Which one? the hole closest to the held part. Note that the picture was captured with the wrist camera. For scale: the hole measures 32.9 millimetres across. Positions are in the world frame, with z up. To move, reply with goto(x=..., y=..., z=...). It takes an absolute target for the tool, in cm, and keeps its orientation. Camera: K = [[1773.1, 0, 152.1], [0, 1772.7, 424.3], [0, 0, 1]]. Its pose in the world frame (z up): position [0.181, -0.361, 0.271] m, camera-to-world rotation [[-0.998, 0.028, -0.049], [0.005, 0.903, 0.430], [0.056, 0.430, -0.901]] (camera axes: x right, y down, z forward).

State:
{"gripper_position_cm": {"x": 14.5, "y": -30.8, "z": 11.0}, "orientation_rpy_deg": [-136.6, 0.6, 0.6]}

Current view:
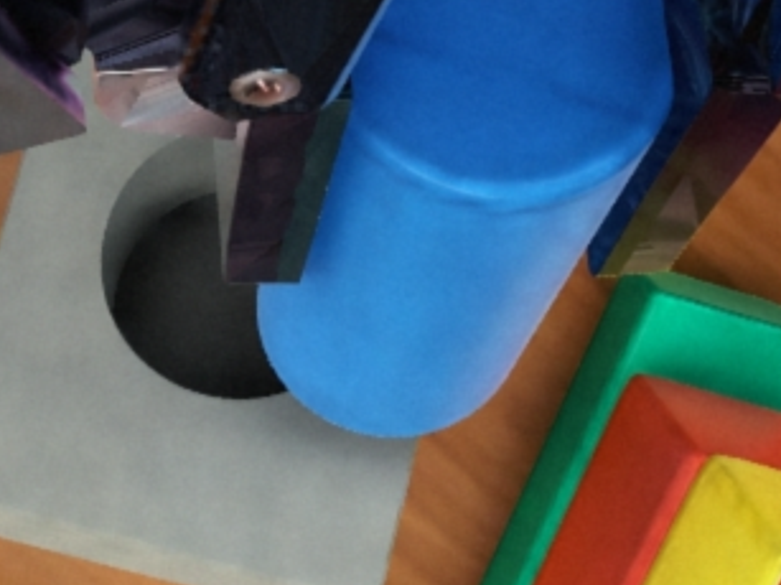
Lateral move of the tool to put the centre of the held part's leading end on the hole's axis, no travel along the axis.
goto(x=16.1, y=-31.4, z=10.5)
